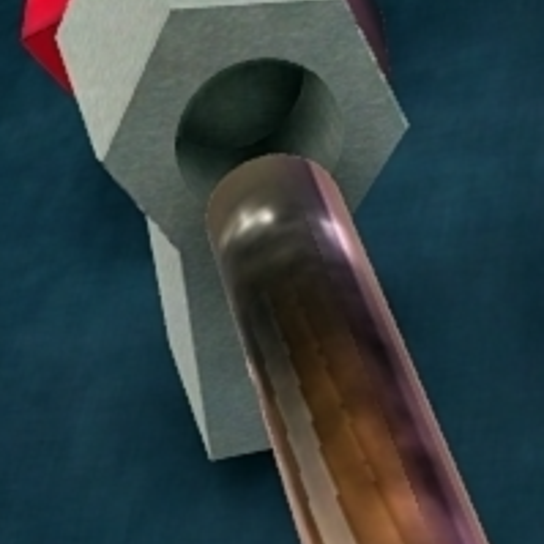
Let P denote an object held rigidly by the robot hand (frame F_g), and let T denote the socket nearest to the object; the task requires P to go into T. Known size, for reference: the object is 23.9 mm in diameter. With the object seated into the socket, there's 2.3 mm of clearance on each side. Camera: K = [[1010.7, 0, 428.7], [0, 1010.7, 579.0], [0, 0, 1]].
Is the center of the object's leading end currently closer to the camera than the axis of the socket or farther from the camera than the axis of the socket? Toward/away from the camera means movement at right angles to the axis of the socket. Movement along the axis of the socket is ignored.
farther
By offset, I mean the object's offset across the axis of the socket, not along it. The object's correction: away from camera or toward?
Toward the camera.
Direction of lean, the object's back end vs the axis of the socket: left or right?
left
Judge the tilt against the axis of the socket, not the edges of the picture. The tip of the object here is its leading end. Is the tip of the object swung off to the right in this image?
Yes.
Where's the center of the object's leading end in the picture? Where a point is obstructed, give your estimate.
[273, 211]
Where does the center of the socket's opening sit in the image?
[261, 144]
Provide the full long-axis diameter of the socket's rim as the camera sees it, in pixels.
173 px
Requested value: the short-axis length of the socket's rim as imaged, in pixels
156 px
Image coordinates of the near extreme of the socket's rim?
[225, 67]
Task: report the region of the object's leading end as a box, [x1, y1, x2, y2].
[204, 149, 339, 267]
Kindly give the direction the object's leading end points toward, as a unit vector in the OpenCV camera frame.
[-0.30, -0.81, 0.51]
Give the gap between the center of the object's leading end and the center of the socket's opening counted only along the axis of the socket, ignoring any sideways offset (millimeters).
2.1 mm
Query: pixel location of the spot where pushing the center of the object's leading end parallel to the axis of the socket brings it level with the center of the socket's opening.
[269, 204]
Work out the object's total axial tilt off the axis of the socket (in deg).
4 degrees
